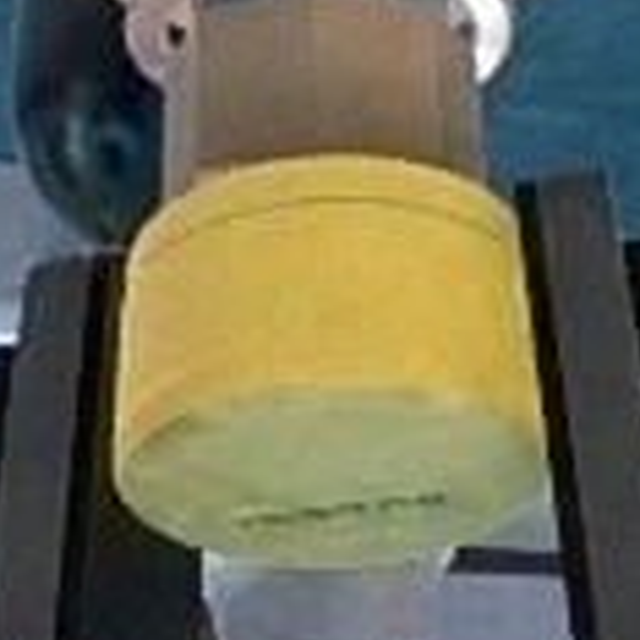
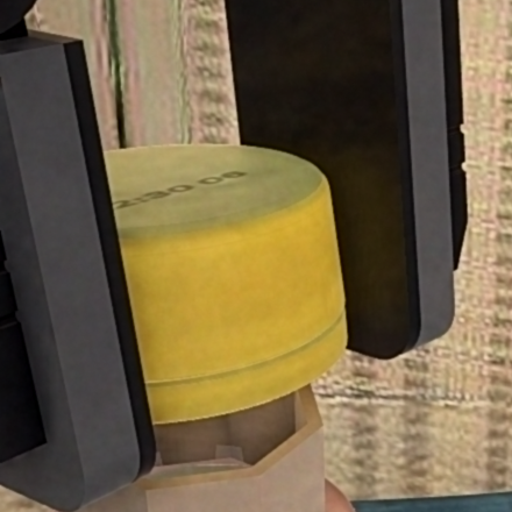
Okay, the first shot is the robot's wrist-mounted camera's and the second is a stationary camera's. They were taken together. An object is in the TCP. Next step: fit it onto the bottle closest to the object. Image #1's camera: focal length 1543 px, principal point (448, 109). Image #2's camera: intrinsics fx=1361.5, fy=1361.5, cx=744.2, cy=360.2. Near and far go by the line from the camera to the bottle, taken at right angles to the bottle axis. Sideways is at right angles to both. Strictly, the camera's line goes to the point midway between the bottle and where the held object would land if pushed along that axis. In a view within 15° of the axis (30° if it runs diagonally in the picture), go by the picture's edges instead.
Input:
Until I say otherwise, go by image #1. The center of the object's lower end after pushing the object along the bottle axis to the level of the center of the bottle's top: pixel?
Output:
(333, 207)
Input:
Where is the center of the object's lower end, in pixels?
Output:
(334, 272)
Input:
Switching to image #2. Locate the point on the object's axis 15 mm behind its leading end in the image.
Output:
(160, 206)
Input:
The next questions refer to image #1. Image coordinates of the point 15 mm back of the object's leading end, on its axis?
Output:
(338, 459)
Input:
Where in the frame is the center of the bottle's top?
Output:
(325, 217)
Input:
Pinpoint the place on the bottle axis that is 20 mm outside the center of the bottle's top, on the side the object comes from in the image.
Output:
(330, 476)
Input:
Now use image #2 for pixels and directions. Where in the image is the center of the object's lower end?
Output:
(184, 356)
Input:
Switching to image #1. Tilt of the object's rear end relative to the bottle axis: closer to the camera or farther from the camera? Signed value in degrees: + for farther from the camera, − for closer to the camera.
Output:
-10
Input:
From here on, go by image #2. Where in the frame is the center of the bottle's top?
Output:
(191, 412)
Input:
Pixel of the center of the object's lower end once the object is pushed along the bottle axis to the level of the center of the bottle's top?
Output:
(188, 401)
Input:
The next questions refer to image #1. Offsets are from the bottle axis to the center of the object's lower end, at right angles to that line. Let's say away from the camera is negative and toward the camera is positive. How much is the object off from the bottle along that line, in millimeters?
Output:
+1.8 mm
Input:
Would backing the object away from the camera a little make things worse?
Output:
No
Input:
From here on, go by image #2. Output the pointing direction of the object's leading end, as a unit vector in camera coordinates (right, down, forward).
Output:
[-0.02, 0.91, 0.40]
